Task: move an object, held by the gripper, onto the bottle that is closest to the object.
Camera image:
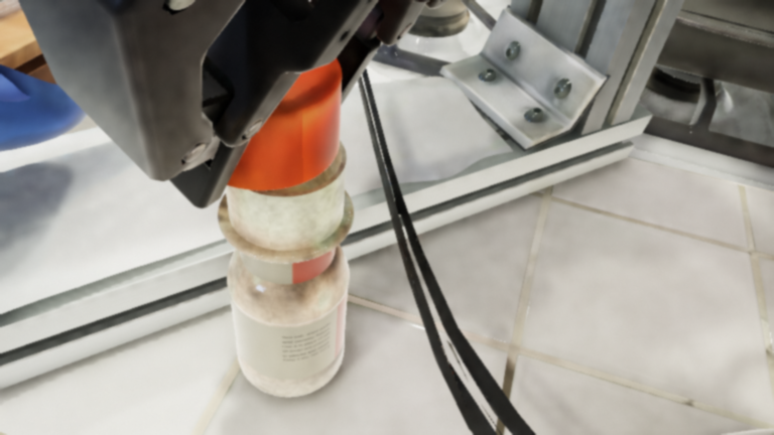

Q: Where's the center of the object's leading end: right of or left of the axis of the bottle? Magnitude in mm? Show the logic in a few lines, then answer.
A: Bottom at [265, 141], bottle at [285, 155]
Gap along the axis ≈ 9.1 mm
Pushed straight on, it lands at [267, 165]
Its miss has a component of 18.5 px left
Scale that way ≈ 3.34 px/mm
Offset = 18.5 / 3.34 = 5.5 mm
So: left, 5.5 mm
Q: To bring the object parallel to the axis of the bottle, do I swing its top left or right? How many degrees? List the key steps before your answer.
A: Bottom at [265, 141]
10 mm back along its center line: [263, 113]
If it were straight, that would be at [263, 113]
The difference has a component of 0.3 px left
At about 3.65 px/mm, that's 0.3 / 3.65 = 0.1 mm
Its top leans asin(0.1 / 10) = 1° that way, so its bottom points right
So: right, 1 degree
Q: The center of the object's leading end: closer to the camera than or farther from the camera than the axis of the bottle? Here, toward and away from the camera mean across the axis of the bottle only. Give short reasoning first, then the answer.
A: Bottom at [265, 141], bottle at [285, 155]
Gap along the axis ≈ 9.1 mm
Pushed straight on, it lands at [267, 165]
Its miss has a component of 10.4 px closer to the camera
Scale that way ≈ 2.11 px/mm
Offset = 10.4 / 2.11 = 4.9 mm
So: closer
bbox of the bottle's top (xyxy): [221, 118, 346, 196]
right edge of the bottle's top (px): [346, 153]
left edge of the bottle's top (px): [221, 156]
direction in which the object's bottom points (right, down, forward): [-0.08, 0.71, 0.70]
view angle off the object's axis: 52 degrees
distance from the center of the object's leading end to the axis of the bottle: 7.4 mm
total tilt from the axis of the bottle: 0 degrees
